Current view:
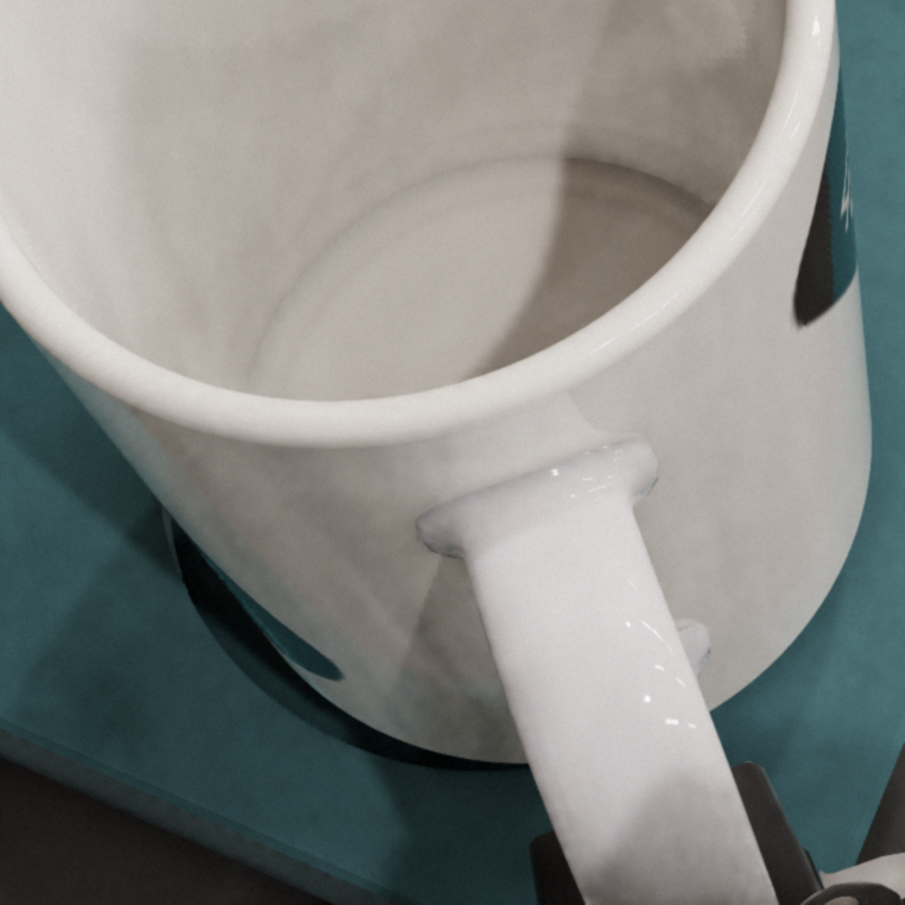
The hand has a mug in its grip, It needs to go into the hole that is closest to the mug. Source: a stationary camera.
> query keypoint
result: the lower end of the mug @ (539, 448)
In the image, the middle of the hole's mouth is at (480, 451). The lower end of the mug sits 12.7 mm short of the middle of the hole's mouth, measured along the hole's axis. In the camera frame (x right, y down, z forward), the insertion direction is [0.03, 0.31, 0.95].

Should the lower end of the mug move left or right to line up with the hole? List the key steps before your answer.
Leading end at (539, 448), hole at (480, 451)
Gap along the axis ≈ 12.7 mm
Pushed straight in, it lands at (539, 477)
Its miss has a component of 57.5 px right
Scale that way ≈ 7.55 px/mm
Offset = 57.5 / 7.55 = 7.6 mm
=> Left

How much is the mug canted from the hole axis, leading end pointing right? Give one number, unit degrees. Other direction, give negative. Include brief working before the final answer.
Leading end at (539, 448)
50 mm back along its center line: (468, 275)
If it were straight, that would be at (538, 310)
The difference has a component of 68.0 px left
At about 8.98 px/mm, that's 68.0 / 8.98 = 7.6 mm
Its rear end leans asin(7.6 / 50) = 9° that way, so its leading end points right
=> 9

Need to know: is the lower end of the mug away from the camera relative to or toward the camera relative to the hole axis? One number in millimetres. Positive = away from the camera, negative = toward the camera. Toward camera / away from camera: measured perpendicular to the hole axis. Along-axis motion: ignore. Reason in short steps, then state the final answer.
Leading end at (539, 448), hole at (480, 451)
Gap along the axis ≈ 12.7 mm
Pushed straight in, it lands at (539, 477)
Its miss has a component of 28.4 px toward the camera
Scale that way ≈ 7.2 px/mm
Offset = 28.4 / 7.2 = 3.9 mm
=> -3.9

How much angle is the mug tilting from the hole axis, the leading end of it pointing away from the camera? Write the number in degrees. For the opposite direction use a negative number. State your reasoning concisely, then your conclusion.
Leading end at (539, 448)
50 mm back along its center line: (468, 275)
If it were straight, that would be at (538, 310)
The difference has a component of 40.4 px away from the camera
At about 8.39 px/mm, that's 40.4 / 8.39 = 4.8 mm
Its rear end leans asin(4.8 / 50) = 6° that way, so its leading end points toward the camera
=> -6
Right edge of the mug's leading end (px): (871, 415)
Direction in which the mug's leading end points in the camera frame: [0.19, 0.39, 0.90]
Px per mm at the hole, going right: 7.5
